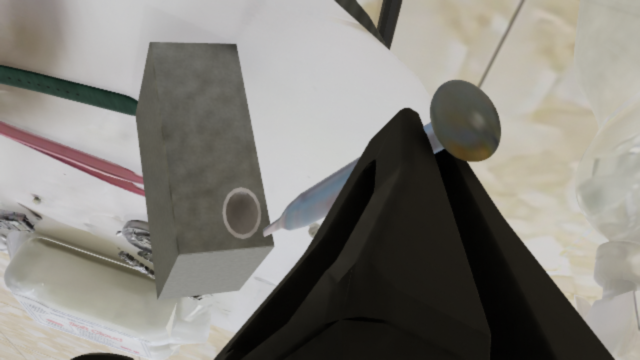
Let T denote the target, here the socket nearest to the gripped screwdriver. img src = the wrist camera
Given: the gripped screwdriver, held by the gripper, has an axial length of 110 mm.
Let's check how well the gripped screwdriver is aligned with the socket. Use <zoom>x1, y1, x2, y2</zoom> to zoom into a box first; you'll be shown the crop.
<zoom>200, 150, 350, 300</zoom>
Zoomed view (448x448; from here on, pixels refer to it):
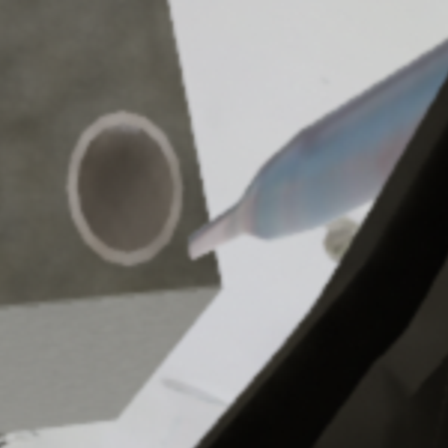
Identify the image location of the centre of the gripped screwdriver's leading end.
(192, 246)
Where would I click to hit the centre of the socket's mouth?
(125, 187)
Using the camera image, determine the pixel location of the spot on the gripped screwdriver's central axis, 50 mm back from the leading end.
(395, 136)
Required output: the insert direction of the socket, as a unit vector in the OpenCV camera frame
[-0.32, 0.41, 0.85]
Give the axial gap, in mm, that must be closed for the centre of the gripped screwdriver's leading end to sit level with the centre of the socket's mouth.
2.4 mm
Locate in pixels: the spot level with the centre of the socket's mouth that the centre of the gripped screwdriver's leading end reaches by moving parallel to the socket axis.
(187, 254)
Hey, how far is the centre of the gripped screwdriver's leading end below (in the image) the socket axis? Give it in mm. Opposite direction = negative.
+7.1
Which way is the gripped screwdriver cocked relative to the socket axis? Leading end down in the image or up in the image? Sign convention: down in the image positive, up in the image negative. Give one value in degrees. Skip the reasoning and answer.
-8
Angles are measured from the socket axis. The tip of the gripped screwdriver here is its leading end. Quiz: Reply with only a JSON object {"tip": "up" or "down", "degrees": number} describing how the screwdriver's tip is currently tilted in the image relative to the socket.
{"tip": "up", "degrees": 8}
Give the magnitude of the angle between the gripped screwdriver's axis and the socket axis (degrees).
11 deg
